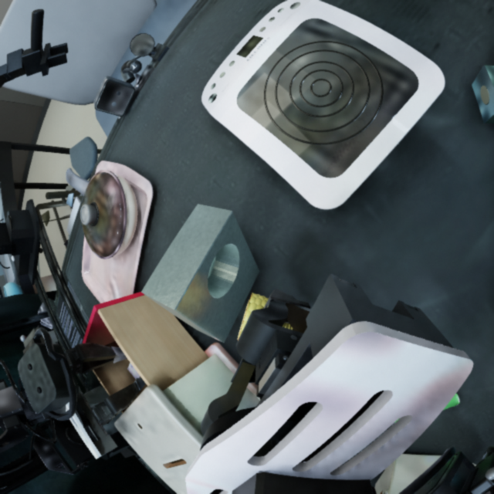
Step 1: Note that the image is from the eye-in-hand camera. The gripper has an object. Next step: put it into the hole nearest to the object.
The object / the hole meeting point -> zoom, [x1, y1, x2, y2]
[110, 170, 310, 370]
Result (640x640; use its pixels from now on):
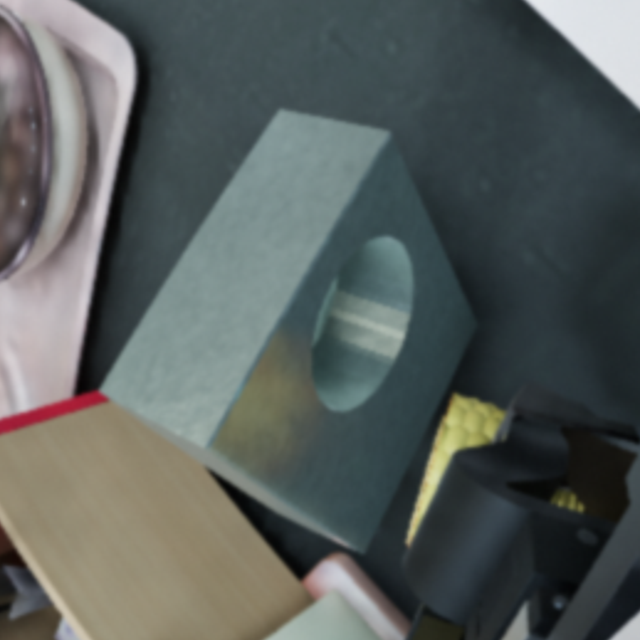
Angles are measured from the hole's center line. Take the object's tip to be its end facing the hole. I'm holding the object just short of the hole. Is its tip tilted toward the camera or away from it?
Toward the camera.
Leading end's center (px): [425, 479]
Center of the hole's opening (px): [366, 325]
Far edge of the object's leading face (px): [427, 476]
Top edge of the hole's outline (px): [399, 241]
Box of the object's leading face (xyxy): [399, 392, 450, 566]
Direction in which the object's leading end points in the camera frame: [-0.96, -0.26, 0.08]
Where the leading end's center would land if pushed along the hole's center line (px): [323, 437]
